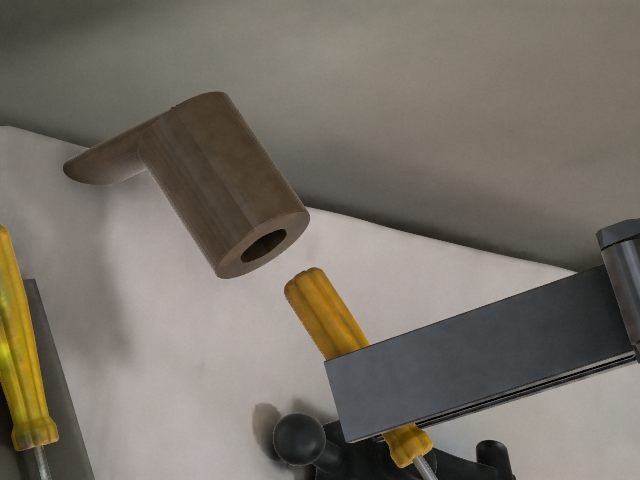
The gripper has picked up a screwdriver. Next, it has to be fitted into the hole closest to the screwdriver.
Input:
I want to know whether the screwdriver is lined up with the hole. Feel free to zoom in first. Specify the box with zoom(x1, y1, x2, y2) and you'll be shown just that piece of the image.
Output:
zoom(210, 200, 390, 380)
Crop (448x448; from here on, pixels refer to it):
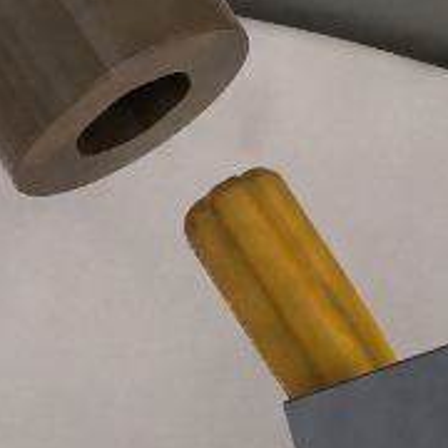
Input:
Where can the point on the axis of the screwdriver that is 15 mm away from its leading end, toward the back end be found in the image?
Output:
(296, 304)
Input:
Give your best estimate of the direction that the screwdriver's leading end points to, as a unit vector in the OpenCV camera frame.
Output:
[-0.53, -0.80, 0.29]
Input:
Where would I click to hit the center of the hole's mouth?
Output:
(133, 114)
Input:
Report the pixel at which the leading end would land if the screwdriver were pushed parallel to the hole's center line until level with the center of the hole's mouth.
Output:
(157, 94)
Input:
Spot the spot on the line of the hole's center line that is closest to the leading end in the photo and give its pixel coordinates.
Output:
(198, 211)
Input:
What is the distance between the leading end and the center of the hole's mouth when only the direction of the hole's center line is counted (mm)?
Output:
13.4 mm
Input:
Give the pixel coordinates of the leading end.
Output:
(222, 192)
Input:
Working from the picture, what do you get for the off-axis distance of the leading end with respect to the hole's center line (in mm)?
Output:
3.5 mm
